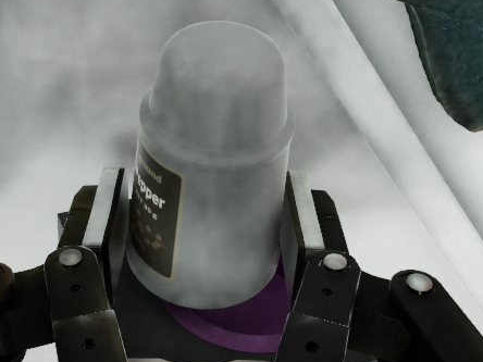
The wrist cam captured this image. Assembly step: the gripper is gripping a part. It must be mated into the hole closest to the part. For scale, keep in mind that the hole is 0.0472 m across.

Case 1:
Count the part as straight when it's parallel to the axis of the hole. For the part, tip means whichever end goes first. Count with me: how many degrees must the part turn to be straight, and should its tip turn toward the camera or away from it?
8 degrees, toward the camera.

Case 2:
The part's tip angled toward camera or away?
away

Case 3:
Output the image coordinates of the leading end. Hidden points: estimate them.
(202, 245)

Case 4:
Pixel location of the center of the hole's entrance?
(248, 274)

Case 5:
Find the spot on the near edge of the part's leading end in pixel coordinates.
(190, 309)

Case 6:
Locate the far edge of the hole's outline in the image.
(253, 225)

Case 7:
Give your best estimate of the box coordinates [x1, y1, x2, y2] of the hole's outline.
[172, 224, 324, 334]

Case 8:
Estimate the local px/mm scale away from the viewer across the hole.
2.3

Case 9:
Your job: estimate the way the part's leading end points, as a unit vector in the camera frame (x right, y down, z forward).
[-0.08, 0.76, 0.65]

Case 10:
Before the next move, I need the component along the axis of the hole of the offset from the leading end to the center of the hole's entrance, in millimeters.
10.0 mm

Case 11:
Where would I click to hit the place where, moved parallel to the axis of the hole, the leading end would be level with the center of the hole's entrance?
(199, 269)

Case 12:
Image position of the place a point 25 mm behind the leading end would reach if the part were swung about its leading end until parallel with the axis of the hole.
(210, 178)

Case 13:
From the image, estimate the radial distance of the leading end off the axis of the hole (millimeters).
15.1 mm
